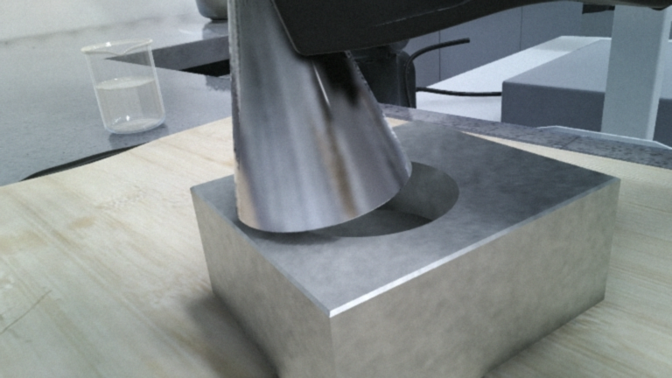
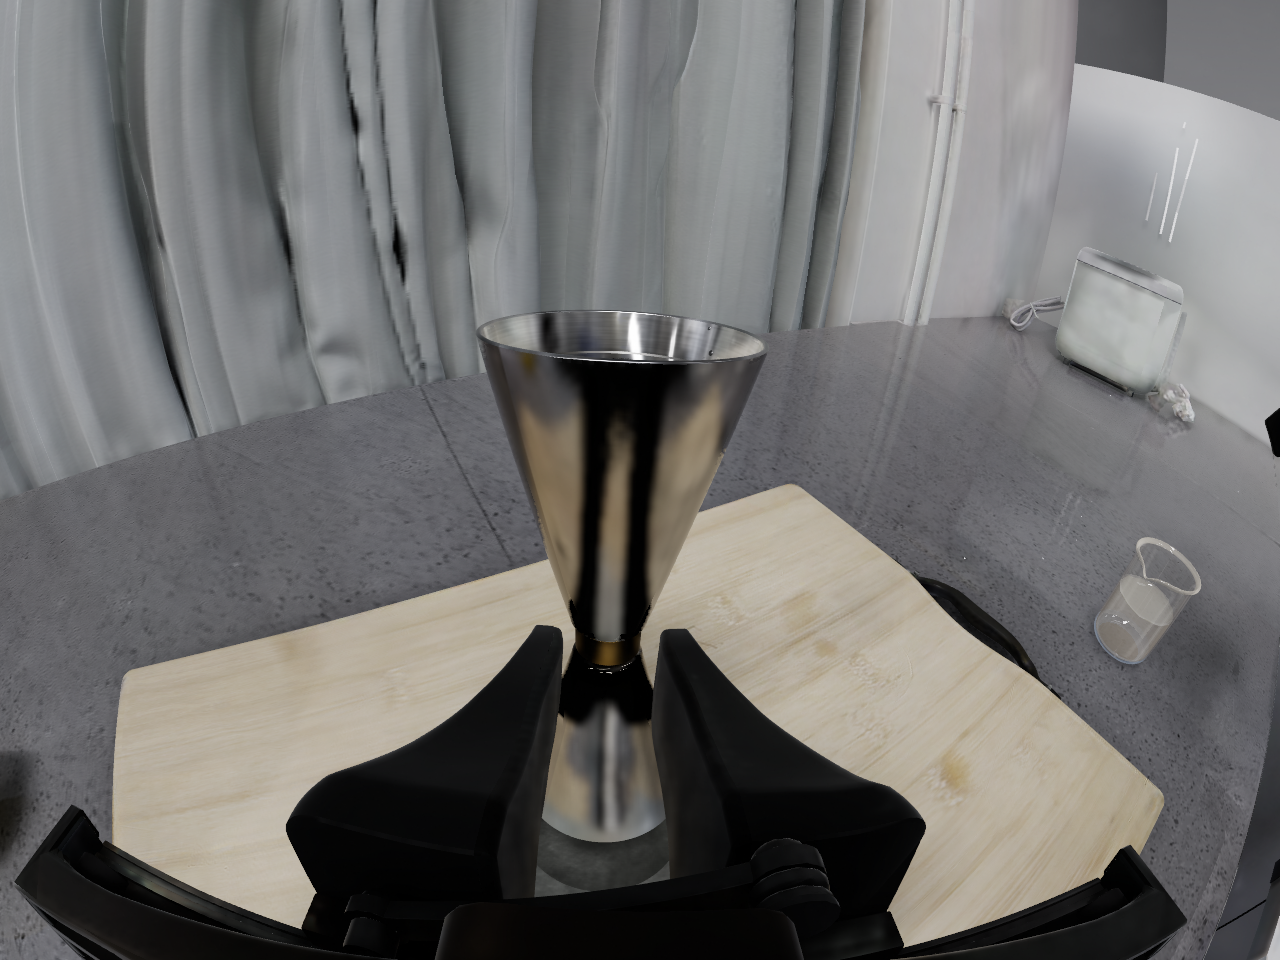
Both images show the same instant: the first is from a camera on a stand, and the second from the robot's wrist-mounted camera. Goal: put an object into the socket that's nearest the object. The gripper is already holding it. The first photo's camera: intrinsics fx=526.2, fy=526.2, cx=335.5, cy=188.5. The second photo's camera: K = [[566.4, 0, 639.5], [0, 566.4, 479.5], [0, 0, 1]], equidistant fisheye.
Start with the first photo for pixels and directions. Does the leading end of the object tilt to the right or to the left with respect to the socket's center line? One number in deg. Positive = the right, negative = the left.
8
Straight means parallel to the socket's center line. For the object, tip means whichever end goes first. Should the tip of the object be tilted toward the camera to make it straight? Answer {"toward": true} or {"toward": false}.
{"toward": true}
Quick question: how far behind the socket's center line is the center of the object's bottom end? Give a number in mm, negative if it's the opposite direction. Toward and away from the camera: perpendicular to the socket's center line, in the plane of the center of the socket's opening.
-2.0
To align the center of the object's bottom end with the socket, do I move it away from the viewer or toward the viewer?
Away
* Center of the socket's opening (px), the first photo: [365, 191]
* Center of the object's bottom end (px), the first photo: [322, 183]
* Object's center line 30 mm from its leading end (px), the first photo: [287, 56]
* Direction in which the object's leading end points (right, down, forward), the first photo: [0.23, 0.88, 0.42]
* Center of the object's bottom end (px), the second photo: [602, 777]
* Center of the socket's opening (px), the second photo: [600, 815]
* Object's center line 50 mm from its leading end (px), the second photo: [607, 639]
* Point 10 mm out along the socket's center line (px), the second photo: [600, 800]
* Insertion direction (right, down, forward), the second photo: [-0.06, 0.84, 0.55]
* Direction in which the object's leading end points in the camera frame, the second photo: [-0.06, 0.91, 0.41]
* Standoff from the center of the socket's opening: 3.9 mm
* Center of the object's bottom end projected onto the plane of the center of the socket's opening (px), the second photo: [602, 783]
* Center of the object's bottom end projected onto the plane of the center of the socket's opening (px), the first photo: [324, 199]
